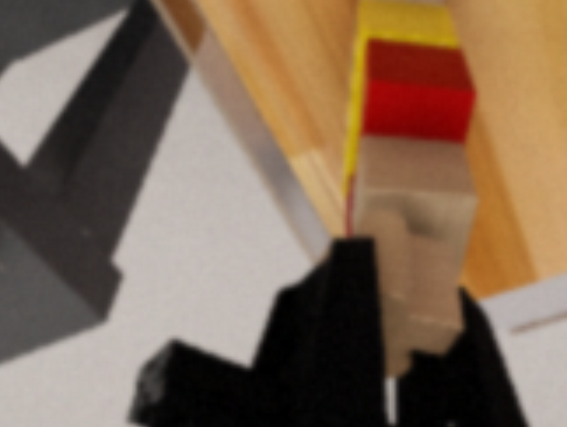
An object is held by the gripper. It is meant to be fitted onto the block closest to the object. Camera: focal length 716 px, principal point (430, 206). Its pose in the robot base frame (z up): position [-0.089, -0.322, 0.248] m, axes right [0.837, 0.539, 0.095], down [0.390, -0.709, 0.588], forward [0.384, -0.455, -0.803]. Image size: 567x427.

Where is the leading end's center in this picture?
(383, 254)
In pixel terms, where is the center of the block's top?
(414, 240)
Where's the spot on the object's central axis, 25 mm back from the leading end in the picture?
(386, 337)
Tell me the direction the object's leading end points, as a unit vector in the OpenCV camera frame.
[-0.07, -0.69, 0.72]
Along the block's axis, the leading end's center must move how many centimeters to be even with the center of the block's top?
0.79 cm
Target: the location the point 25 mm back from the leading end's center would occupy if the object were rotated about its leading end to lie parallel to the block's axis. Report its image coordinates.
(388, 328)
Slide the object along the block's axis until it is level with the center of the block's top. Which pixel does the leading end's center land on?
(382, 235)
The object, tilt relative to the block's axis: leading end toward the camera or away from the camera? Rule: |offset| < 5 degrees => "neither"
Toward
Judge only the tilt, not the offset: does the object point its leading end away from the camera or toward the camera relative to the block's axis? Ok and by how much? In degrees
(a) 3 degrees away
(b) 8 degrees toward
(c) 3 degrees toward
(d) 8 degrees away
b
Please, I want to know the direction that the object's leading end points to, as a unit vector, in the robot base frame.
[-0.05, 0.12, -0.99]
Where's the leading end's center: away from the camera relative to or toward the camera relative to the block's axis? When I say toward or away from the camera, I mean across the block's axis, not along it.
Toward
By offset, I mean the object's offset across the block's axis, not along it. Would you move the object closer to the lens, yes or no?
No
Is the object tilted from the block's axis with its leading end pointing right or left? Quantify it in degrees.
Right, 2 degrees
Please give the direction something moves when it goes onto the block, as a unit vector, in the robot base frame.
[0.00, 0.00, -1.00]
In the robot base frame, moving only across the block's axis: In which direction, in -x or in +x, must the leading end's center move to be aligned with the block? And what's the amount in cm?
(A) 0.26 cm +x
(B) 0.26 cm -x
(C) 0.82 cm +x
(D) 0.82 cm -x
C
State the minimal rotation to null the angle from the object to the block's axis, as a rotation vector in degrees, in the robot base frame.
[-7, -3, 0]
